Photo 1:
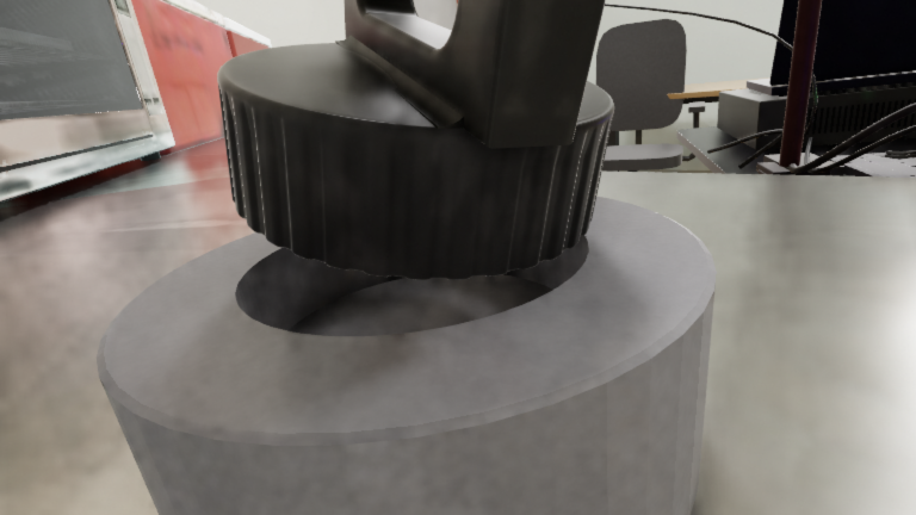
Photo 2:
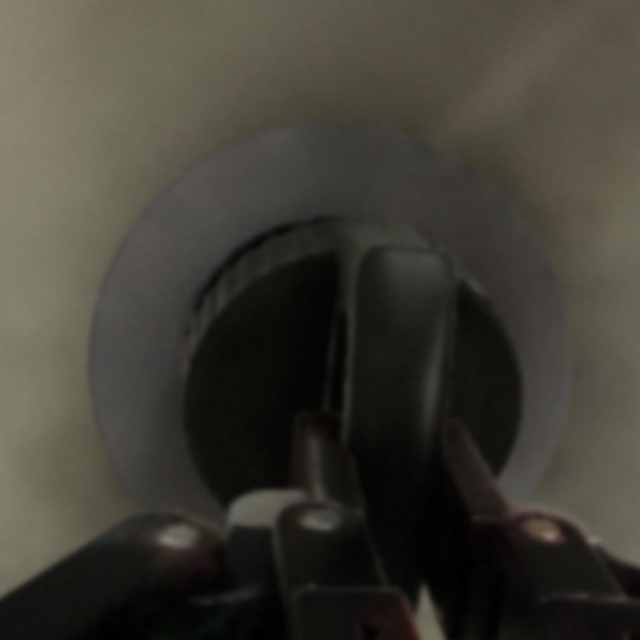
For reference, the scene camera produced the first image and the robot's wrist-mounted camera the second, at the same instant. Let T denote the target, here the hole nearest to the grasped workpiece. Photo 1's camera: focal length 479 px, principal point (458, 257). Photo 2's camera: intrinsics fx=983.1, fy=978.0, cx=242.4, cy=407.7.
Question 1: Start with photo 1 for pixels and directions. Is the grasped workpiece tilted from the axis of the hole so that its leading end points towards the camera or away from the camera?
away
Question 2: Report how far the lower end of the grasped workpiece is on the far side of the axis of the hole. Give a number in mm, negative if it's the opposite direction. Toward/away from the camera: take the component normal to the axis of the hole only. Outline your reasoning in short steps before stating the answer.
Leading end at (418, 187), hole at (414, 251)
Gap along the axis ≈ 13.0 mm
Pushed straight in, it lands at (427, 247)
Its miss has a component of 2.3 px away from the camera
Scale that way ≈ 1.51 px/mm
Offset = 2.3 / 1.51 = 1.5 mm
Final answer: 1.5
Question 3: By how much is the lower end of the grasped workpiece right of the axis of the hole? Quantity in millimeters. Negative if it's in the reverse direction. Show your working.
Leading end at (418, 187), hole at (414, 251)
Gap along the axis ≈ 13.0 mm
Pushed straight in, it lands at (427, 247)
Its miss has a component of 13.1 px right
Scale that way ≈ 4.75 px/mm
Offset = 13.1 / 4.75 = 2.8 mm
Final answer: 2.8
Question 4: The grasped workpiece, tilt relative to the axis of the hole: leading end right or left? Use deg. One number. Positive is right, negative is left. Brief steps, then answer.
Leading end at (418, 187)
30 mm back along its center line: (426, 25)
If it were straight, that would be at (395, 25)
The difference has a component of 29.3 px right
At about 5.66 px/mm, that's 29.3 / 5.66 = 5.2 mm
Its tail end leans asin(5.2 / 30) = 10° that way, so its leading end points left
Final answer: -10
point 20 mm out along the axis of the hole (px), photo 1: (399, 155)
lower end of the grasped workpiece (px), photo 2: (340, 375)
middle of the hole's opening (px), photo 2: (325, 370)
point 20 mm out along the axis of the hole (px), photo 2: (327, 381)
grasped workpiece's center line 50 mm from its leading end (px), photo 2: (373, 483)
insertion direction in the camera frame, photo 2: [0.07, -0.15, 0.99]
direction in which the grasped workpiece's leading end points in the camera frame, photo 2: [-0.02, -0.40, 0.91]
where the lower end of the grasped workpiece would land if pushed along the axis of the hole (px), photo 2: (339, 368)
